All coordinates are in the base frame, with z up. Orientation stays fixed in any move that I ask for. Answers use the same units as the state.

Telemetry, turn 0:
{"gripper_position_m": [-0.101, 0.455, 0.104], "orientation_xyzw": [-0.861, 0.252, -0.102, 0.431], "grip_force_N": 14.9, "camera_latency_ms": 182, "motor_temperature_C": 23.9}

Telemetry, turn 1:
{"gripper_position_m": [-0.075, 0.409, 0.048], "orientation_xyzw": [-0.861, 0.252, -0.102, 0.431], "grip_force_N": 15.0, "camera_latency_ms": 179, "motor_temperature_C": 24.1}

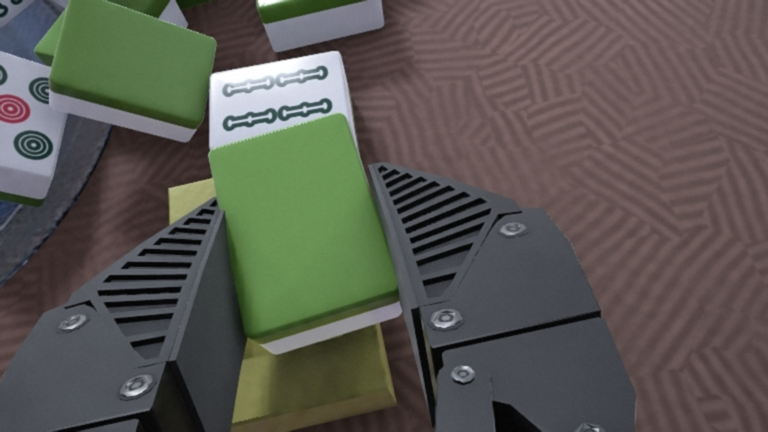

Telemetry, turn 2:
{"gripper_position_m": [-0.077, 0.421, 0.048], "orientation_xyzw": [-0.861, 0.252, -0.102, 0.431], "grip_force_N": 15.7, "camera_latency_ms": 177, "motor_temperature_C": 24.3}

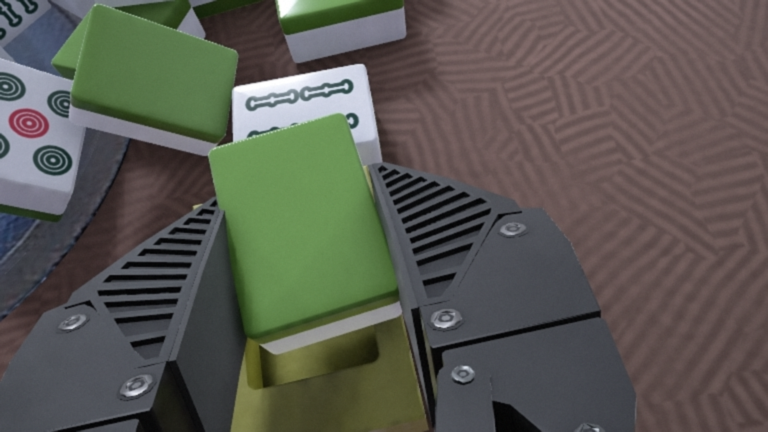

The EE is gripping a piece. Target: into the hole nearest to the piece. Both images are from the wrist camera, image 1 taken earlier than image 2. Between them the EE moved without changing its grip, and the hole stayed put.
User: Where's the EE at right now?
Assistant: [-0.077, 0.421, 0.048]

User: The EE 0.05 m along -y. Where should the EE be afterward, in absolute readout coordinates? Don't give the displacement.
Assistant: [-0.077, 0.371, 0.048]
